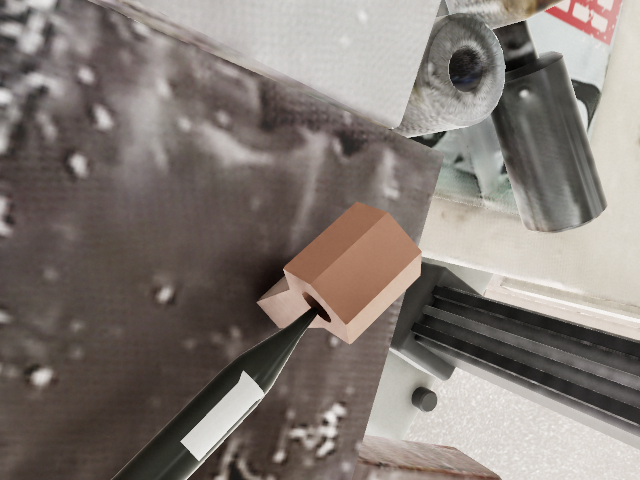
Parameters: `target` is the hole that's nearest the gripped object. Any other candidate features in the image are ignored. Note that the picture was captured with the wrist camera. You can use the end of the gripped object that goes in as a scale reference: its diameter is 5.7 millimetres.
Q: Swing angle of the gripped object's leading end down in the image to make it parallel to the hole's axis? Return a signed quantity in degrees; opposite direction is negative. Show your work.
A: Leading end at (316, 309)
30 mm back along its center line: (196, 431)
If it were straight, that would be at (192, 426)
The difference has a component of 6.4 px down in the image
At about 5.88 px/mm, that's 6.4 / 5.88 = 1.1 mm
Its tail end leans asin(1.1 / 30) = 2° that way, so its leading end points up in the image
So: 2
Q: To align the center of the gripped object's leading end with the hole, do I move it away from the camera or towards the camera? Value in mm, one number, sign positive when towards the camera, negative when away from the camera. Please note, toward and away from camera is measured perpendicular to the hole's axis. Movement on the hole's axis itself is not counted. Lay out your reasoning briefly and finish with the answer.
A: Leading end at (316, 309), hole at (316, 306)
Gap along the axis ≈ 0.8 mm
Pushed straight in, it lands at (318, 306)
Its miss has a component of 2.2 px towards the camera
Scale that way ≈ 1.14 px/mm
Offset = 2.2 / 1.14 = 1.9 mm
So: -1.9
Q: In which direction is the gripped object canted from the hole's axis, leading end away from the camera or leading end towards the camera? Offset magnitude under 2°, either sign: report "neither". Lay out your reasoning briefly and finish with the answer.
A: If it were straight, the gripped object would be seen about 78° from end-on
It's seen about 73° from end-on
Its tail end leans 78 - 73 = 5° towards the camera, so its leading end points away from the camera
So: Away
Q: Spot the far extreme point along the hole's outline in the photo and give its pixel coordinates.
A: (313, 310)
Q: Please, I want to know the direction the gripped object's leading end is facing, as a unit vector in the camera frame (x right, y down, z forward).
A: [0.67, -0.64, 0.37]
